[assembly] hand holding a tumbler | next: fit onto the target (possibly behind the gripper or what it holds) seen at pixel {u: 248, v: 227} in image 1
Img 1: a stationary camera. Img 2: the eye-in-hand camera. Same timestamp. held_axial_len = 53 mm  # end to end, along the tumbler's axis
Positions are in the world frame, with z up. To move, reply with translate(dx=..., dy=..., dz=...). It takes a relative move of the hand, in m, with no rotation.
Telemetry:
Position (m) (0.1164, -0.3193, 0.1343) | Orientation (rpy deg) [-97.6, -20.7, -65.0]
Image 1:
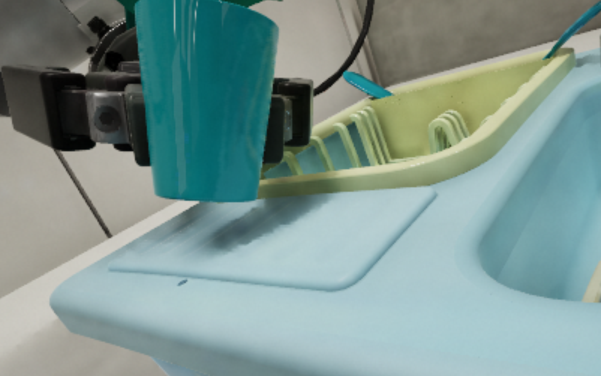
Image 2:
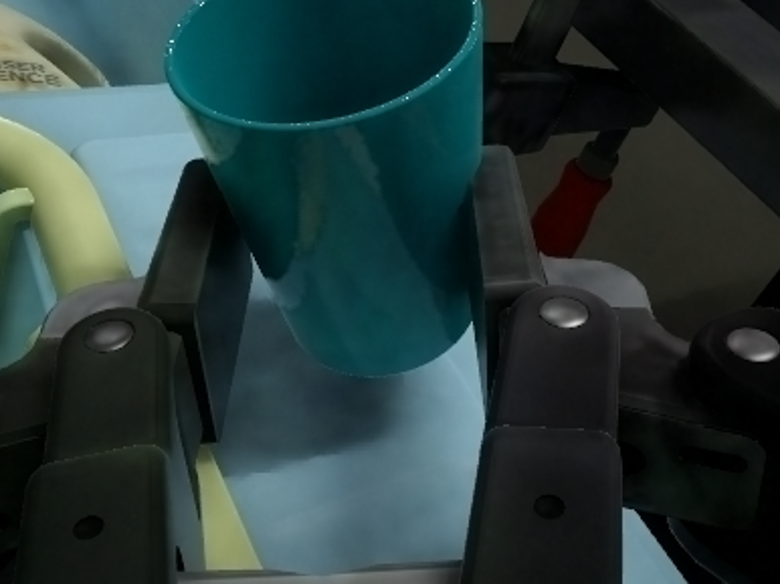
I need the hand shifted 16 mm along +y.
translate(dx=0.0000, dy=0.0160, dz=0.0000)
